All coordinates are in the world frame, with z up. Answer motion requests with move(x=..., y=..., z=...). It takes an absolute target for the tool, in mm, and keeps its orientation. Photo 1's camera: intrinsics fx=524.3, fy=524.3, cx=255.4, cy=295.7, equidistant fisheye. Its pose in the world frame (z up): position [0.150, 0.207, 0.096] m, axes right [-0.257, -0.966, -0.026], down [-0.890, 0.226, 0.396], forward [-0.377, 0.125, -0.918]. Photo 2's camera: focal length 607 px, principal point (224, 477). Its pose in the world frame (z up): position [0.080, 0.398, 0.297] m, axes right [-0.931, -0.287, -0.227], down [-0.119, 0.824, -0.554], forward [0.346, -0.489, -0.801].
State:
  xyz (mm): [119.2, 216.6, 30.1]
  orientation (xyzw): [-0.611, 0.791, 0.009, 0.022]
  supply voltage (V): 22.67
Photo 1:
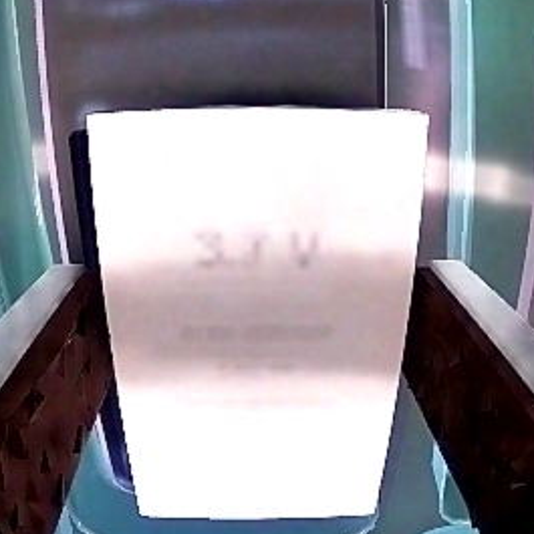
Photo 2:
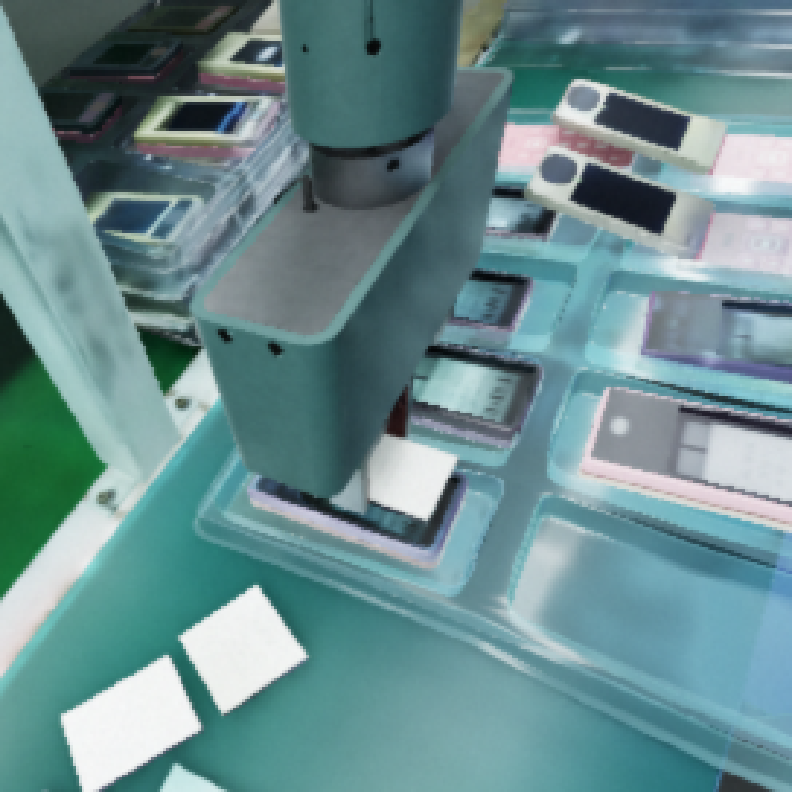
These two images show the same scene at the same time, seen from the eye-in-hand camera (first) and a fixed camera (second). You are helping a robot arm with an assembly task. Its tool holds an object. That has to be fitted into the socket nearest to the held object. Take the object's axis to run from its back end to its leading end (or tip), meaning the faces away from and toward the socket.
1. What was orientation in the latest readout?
[-0.611, 0.791, 0.009, 0.022]

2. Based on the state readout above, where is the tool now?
[119.2, 216.6, 30.1]

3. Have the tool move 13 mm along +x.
move(x=132.2, y=216.6, z=30.1)
